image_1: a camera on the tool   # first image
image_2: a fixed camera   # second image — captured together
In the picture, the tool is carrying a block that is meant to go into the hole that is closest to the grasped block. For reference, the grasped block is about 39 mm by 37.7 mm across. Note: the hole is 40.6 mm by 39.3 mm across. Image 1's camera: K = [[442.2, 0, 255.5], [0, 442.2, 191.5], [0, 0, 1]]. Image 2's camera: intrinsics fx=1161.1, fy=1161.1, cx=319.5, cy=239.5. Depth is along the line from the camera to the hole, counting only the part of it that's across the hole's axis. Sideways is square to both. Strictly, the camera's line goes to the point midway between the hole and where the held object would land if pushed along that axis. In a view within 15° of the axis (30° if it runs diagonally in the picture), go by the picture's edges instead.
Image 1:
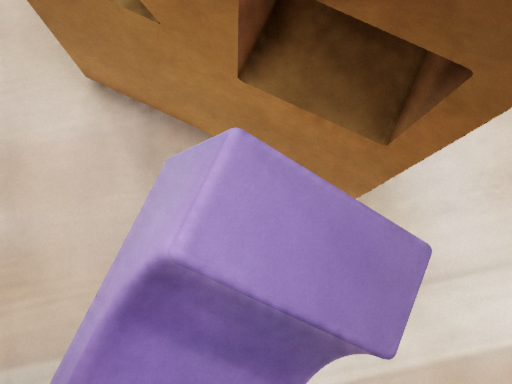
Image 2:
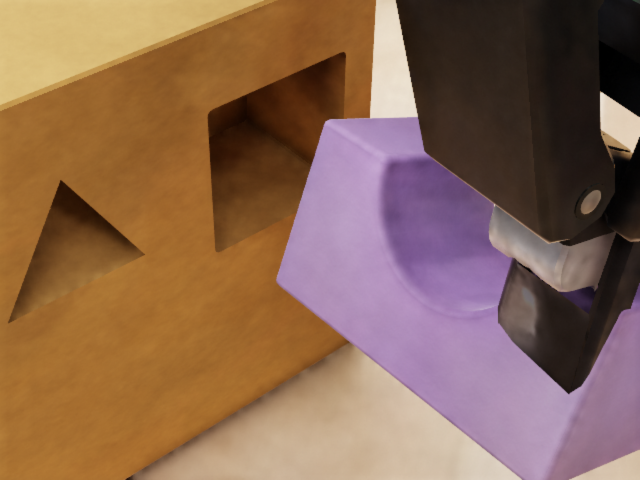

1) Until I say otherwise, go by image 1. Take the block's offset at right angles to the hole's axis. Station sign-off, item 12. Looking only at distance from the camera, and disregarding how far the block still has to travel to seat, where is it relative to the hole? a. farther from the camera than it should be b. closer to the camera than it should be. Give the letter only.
b
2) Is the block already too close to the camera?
Yes
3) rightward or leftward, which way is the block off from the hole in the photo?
rightward
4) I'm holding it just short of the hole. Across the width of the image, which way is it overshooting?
To the right.
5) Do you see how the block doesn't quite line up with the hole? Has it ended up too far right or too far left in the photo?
It's ended up too far right.
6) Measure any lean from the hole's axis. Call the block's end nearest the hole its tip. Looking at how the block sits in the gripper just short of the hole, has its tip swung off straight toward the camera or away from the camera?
Its tip has swung 2° away from the camera.
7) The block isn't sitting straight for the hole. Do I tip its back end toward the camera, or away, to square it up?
Away
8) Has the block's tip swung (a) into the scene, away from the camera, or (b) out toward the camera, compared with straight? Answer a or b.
a
